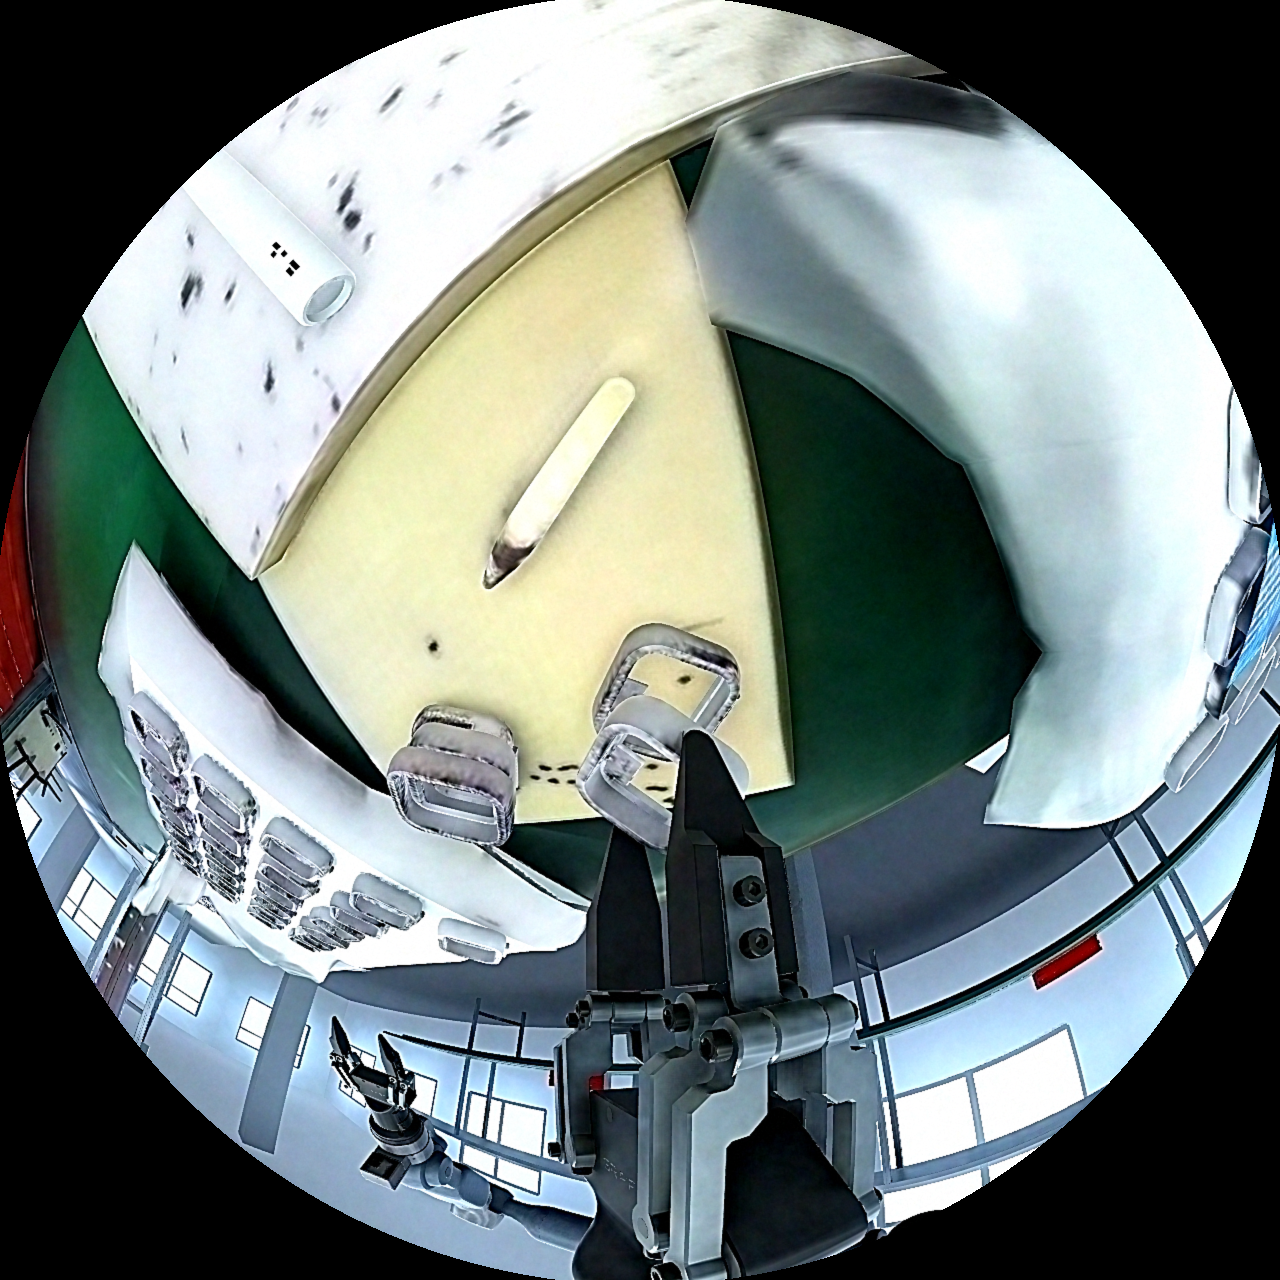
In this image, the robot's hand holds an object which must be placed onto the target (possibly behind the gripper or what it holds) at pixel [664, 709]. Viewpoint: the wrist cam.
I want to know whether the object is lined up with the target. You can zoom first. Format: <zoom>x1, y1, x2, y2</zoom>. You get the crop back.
<zoom>520, 590, 810, 880</zoom>
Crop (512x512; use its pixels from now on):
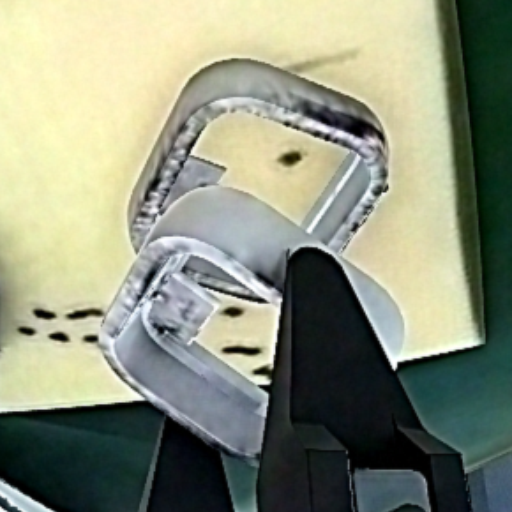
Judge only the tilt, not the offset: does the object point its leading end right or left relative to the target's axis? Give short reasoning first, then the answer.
Leading end at (253, 320)
10 mm back along its center line: (226, 360)
If it were straight, that would be at (254, 366)
The difference has a component of 28.5 px left
At about 6.28 px/mm, that's 28.5 / 6.28 = 4.5 mm
Its tail end leans asin(4.5 / 10) = 27° that way, so its leading end points right
Final answer: Right
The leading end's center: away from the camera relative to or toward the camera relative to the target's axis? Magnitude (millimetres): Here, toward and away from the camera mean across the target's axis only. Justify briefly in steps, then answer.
Leading end at (253, 320), target at (255, 211)
Gap along the axis ≈ 25.6 mm
Pushed straight on, it lands at (250, 219)
Its miss has a component of 7.6 px away from the camera
Scale that way ≈ 3.88 px/mm
Offset = 7.6 / 3.88 = 2.0 mm
Final answer: 2.0 mm away
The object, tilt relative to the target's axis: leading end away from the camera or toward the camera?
Away
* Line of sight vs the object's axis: 52°
